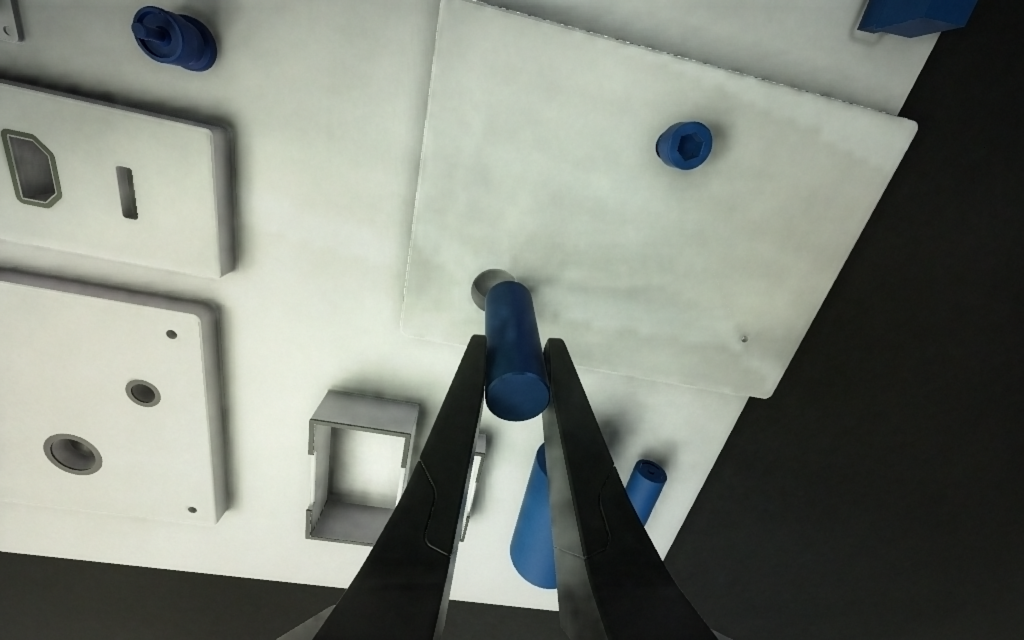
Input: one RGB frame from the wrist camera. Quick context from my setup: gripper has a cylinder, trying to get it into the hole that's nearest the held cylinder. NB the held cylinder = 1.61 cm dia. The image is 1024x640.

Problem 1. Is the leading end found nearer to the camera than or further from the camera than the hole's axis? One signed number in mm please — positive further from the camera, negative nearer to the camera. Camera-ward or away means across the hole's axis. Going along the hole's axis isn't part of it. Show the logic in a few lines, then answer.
Leading end at (508, 301), hole at (495, 291)
Gap along the axis ≈ 5.8 mm
Pushed straight in, it lands at (508, 295)
Its miss has a component of 3.7 px further from the camera
Scale that way ≈ 2.65 px/mm
Offset = 3.7 / 2.65 = 1.4 mm
Answer: 1.4

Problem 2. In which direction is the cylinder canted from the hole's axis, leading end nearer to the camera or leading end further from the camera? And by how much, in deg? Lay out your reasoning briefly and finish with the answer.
If it were straight, the cylinder would be seen about 22° from end-on
It's seen about 29° from end-on
Its rear end leans 29 - 22 = 7° further from the camera, so its leading end points nearer to the camera
Answer: nearer, 7°

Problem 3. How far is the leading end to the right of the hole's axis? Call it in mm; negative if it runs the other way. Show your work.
Leading end at (508, 301), hole at (495, 291)
Gap along the axis ≈ 5.8 mm
Pushed straight in, it lands at (508, 295)
Its miss has a component of 12.8 px to the right
Scale that way ≈ 2.83 px/mm
Offset = 12.8 / 2.83 = 4.5 mm
Answer: 4.5
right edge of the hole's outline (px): (519, 291)
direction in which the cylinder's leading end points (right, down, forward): [-0.05, -0.52, 0.85]
